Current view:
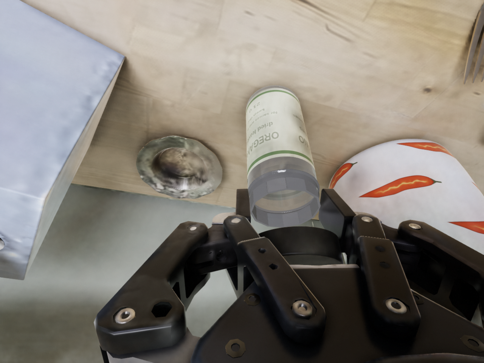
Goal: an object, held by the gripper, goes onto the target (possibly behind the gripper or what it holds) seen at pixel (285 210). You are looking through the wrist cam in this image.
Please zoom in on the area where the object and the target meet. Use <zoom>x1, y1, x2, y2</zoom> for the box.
<zoom>210, 150, 350, 290</zoom>
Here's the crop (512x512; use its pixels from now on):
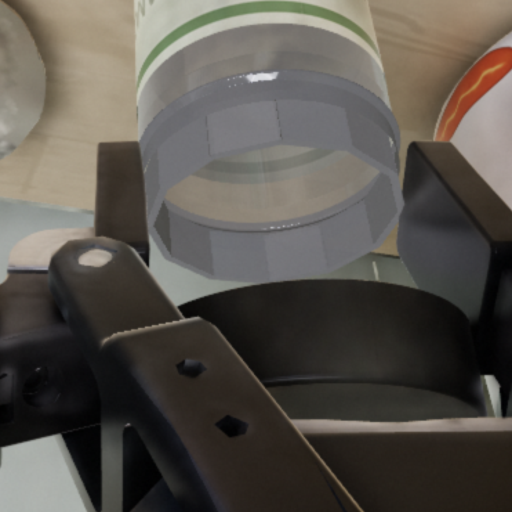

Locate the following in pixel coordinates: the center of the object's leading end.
(297, 346)

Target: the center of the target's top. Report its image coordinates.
(274, 219)

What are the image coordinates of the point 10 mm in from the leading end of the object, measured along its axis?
(305, 412)

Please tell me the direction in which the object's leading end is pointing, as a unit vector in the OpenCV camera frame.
[-0.02, -0.84, 0.55]

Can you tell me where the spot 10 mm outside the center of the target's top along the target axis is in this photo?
(281, 270)

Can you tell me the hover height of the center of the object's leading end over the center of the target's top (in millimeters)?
26.7 mm

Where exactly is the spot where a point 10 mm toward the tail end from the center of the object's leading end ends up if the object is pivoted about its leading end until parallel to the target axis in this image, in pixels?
(306, 410)

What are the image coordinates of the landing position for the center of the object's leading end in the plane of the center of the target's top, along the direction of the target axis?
(275, 200)

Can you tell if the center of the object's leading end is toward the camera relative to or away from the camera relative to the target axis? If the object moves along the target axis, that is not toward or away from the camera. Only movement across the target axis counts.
Toward

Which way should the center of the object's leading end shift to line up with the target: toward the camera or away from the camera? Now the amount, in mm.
Away, 5.9 mm

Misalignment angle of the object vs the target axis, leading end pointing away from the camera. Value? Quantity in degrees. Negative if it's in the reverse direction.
-6

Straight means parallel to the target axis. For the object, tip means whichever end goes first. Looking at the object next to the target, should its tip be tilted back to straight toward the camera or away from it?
Its tip should be tilted back away from the camera.

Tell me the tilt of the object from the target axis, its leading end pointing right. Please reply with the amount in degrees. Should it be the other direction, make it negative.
1
